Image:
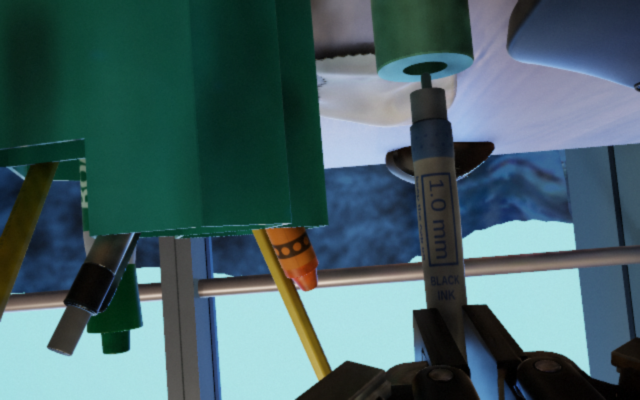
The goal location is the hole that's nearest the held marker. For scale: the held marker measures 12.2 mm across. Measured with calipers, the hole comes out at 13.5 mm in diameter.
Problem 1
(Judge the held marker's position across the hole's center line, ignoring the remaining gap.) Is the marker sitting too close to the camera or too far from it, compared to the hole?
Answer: Too close
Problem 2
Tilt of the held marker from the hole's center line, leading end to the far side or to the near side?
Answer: Far side
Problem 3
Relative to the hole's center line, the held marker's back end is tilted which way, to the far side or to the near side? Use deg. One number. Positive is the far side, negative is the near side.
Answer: -4
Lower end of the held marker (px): (425, 72)
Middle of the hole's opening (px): (424, 68)
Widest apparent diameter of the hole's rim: 45 px
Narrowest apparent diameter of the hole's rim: 12 px
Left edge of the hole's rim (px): (402, 71)
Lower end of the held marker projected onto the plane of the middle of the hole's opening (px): (424, 65)
